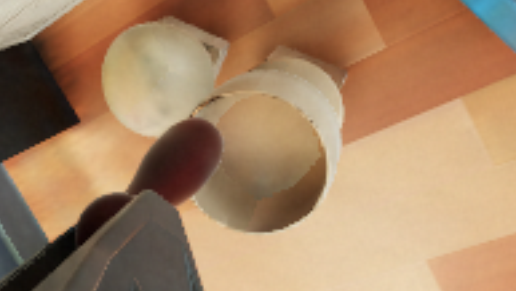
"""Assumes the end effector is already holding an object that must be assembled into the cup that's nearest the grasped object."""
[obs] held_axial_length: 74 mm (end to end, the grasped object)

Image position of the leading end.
[197, 143]

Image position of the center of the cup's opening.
[249, 165]

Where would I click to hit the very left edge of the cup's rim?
[178, 154]

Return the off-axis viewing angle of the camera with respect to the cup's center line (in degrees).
25.3

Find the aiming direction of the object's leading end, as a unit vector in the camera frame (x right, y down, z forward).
[0.37, -0.37, 0.85]

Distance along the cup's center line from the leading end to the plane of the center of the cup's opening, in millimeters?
1.0 mm

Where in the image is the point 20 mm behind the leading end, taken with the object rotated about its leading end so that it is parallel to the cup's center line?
[175, 167]

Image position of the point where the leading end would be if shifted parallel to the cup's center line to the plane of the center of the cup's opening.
[198, 142]

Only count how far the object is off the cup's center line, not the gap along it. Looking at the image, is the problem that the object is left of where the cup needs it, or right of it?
It's left of it.

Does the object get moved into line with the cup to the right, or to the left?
right

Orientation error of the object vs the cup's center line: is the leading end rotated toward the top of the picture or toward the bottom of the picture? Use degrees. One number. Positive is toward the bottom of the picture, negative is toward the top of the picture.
+1.0

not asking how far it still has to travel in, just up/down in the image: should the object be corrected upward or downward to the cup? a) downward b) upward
a

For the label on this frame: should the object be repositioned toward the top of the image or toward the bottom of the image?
Bottom
